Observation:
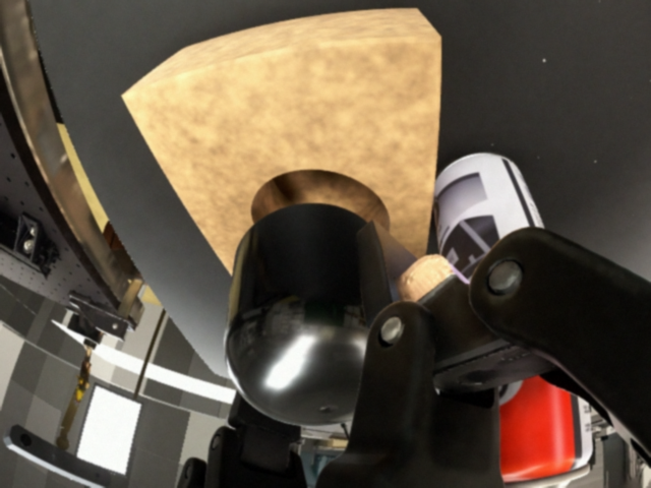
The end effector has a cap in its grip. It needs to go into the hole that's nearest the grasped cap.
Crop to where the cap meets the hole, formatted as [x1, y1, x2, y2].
[130, 88, 530, 488]
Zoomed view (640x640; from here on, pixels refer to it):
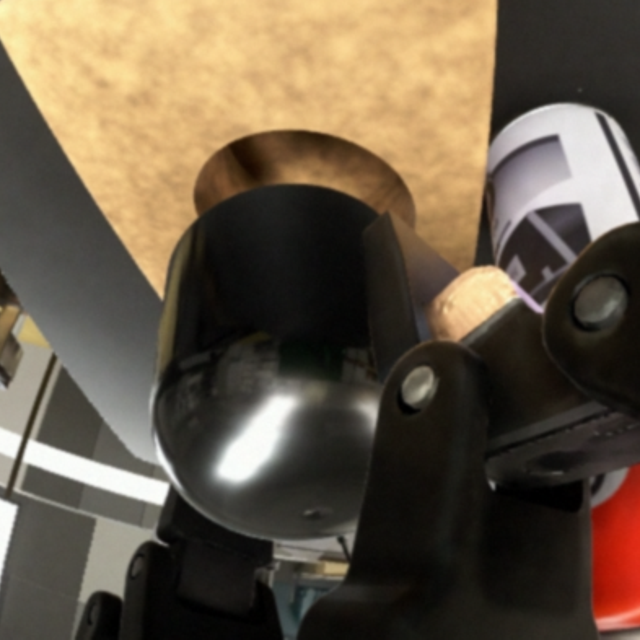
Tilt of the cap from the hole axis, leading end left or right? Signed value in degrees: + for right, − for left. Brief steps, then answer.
Leading end at (287, 291)
50 mm back along its center line: (316, 500)
If it were straight, that would be at (247, 523)
The difference has a component of 58.8 px right
At about 6.14 px/mm, that's 58.8 / 6.14 = 9.6 mm
Its back end leans asin(9.6 / 50) = 11° that way, so its leading end points left
Answer: -11
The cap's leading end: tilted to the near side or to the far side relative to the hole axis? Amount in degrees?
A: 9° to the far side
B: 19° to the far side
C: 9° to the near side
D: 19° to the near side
B
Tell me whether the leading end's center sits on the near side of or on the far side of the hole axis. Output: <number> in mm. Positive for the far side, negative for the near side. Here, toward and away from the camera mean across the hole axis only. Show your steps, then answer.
Leading end at (287, 291), hole at (302, 218)
Gap along the axis ≈ 21.7 mm
Pushed straight in, it lands at (301, 217)
Its miss has a component of 0.7 px to the near side
Scale that way ≈ 2.67 px/mm
Offset = 0.7 / 2.67 = 0.3 mm
Answer: -0.3
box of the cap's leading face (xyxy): [166, 182, 405, 372]
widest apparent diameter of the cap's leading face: 240 px
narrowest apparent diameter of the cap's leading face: 187 px
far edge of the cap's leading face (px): (280, 372)
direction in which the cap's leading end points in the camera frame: [-0.12, -0.57, 0.82]
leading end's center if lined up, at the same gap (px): (289, 292)
